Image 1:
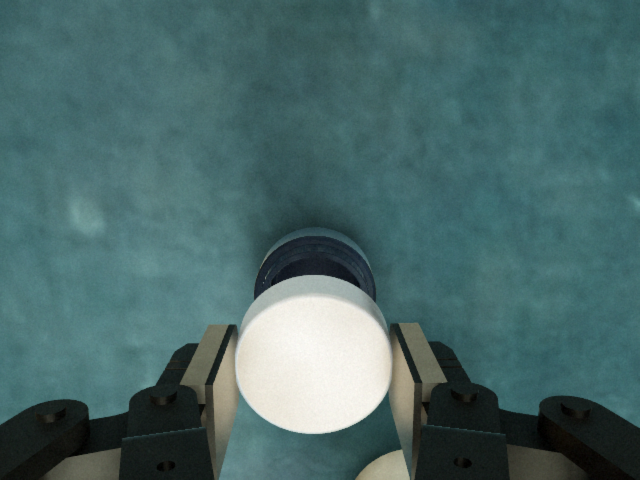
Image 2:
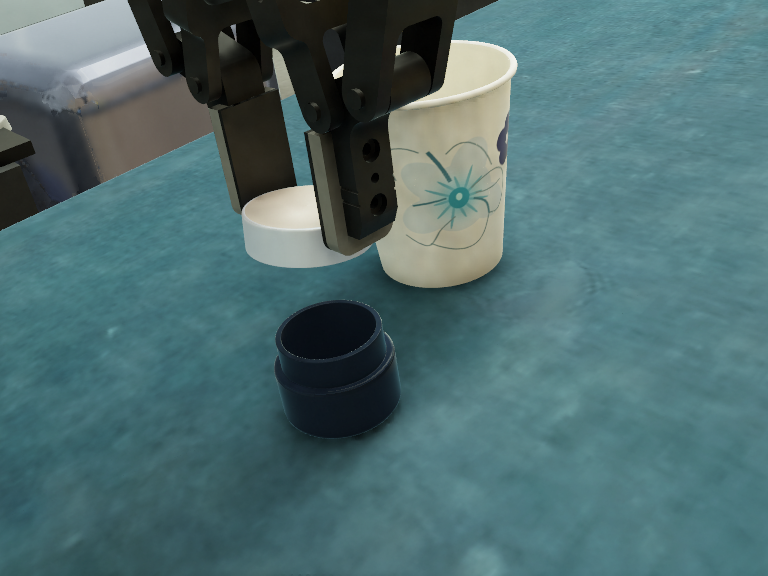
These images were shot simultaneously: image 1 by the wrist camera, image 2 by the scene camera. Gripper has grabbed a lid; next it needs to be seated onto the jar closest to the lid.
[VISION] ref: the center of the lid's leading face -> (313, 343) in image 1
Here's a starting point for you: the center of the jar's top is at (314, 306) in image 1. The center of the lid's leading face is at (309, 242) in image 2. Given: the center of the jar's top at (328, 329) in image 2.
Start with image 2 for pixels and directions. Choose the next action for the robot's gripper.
Tilt the lid's tail end 7° to the left and 6° nearer to the camera, pivoting on its leading end. Then guide it straight on.
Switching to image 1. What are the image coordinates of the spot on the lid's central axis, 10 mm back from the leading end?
(314, 363)
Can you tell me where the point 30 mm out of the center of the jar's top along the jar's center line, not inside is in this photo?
(312, 338)
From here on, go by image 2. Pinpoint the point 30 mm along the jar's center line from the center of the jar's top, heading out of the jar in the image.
(312, 252)
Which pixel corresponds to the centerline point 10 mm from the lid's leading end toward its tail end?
(307, 212)
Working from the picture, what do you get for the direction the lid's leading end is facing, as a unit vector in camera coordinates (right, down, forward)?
[0.04, 0.90, 0.43]
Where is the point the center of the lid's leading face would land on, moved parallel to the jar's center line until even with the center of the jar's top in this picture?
(328, 328)
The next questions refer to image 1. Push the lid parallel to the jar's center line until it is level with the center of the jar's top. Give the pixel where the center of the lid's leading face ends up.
(315, 306)
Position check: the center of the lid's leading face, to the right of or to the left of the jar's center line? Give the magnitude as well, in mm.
0.3 mm right
